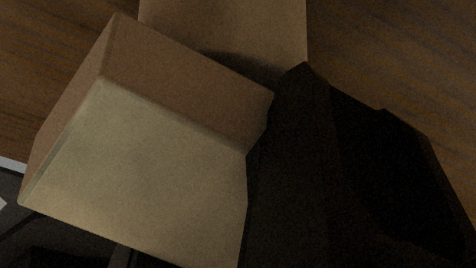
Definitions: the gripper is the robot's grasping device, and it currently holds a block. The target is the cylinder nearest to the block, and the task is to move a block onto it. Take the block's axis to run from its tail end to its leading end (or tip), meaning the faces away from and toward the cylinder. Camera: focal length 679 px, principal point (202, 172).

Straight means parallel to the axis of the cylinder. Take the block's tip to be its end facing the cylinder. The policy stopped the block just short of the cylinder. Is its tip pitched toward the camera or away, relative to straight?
Its tip is pitched away from the camera.
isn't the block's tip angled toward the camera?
no
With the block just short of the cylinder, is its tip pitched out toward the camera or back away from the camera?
Back away from the camera
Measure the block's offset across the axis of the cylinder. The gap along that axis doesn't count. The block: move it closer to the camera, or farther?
Closer
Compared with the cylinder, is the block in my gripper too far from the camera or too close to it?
It's too far from the camera.
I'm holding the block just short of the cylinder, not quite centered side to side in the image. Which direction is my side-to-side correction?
Leftward.
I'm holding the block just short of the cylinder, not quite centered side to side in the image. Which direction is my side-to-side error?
Rightward.
